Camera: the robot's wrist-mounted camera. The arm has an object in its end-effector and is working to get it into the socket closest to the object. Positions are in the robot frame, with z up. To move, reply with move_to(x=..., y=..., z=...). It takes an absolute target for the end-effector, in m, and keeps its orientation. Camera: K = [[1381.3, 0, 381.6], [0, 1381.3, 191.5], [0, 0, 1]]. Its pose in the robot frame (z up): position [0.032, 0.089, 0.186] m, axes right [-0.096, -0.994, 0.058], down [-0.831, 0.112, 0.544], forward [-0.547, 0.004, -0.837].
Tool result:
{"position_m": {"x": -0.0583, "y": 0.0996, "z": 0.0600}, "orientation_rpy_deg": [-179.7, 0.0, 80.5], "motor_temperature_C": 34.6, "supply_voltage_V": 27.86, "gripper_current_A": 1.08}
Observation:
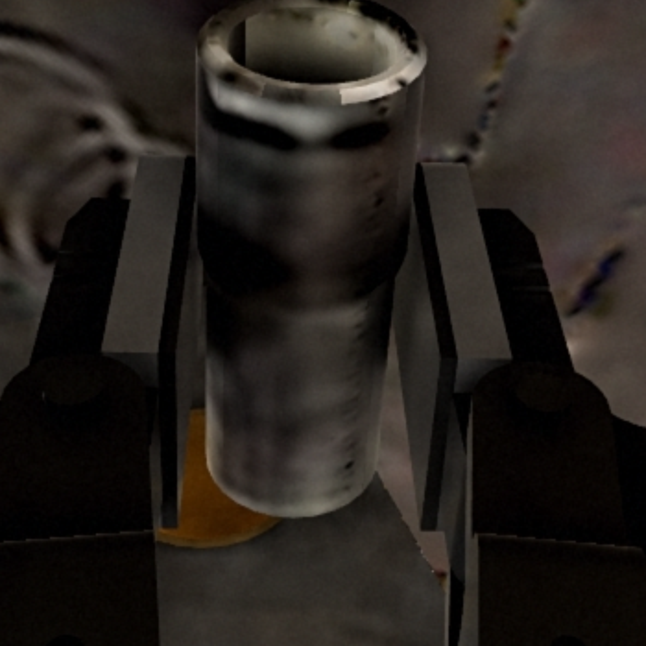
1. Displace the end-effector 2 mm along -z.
move_to(x=-0.0583, y=0.0996, z=0.0580)

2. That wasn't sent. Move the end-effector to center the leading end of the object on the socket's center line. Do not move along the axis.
move_to(x=-0.0565, y=0.1102, z=0.0547)

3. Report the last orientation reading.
[-179.7, 0.0, 80.5]
